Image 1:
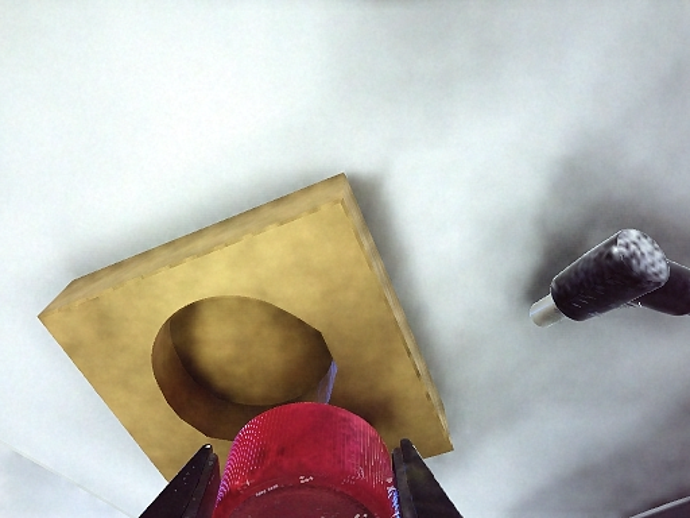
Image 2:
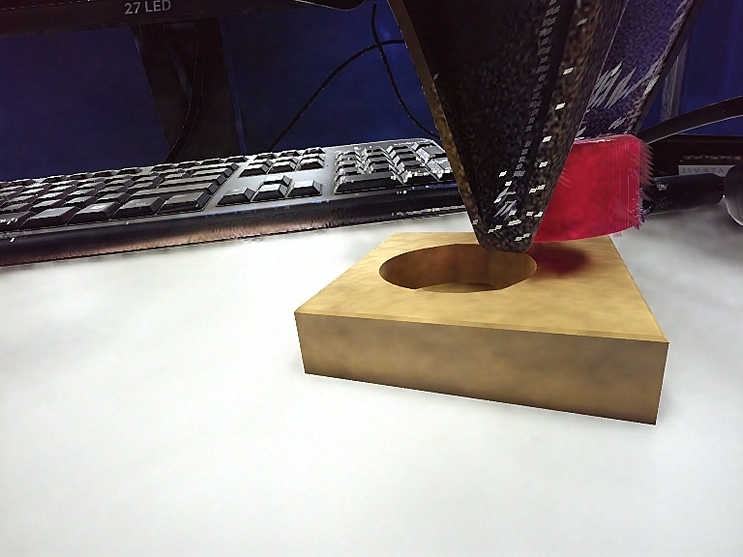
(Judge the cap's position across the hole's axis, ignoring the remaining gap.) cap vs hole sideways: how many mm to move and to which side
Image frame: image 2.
21.8 mm, left
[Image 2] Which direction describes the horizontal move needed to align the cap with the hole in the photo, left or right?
Left
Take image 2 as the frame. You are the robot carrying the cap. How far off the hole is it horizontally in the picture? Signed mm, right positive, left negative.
+21.8 mm
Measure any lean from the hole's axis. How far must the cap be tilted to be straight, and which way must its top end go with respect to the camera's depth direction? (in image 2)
2.7 degrees, top end toward the camera
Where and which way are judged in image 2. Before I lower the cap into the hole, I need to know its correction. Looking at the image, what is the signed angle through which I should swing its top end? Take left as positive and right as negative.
-3.9°
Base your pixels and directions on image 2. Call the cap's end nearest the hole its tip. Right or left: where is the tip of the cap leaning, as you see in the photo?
right
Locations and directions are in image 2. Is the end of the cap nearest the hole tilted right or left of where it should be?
right
